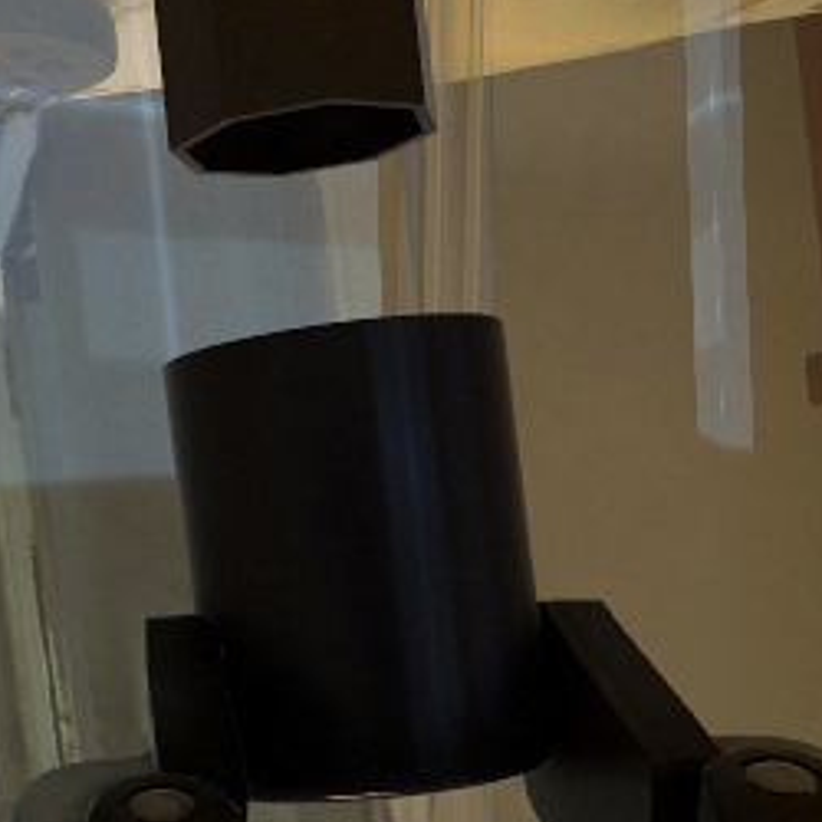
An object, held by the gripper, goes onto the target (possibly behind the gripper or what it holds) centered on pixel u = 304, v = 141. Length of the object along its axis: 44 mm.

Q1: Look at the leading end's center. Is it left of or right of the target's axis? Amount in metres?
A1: right, 0.0003 m
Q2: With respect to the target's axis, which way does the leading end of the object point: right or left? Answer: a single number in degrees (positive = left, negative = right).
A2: 0.9
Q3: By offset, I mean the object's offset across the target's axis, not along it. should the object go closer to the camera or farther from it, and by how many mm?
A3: farther from the camera, 6.8 mm
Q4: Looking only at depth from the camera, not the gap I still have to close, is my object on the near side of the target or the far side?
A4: It's on the near side.
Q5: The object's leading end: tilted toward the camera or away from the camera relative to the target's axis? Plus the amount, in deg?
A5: toward, 0.6 deg
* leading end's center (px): (330,346)
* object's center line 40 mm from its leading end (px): (379,739)
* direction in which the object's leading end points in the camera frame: [-0.12, -0.99, 0.03]
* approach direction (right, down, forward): [-0.10, -0.99, 0.04]
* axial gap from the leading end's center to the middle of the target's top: 0.0230 m
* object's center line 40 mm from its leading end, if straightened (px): (373,740)
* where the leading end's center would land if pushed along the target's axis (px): (305,123)
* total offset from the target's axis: 0.0068 m
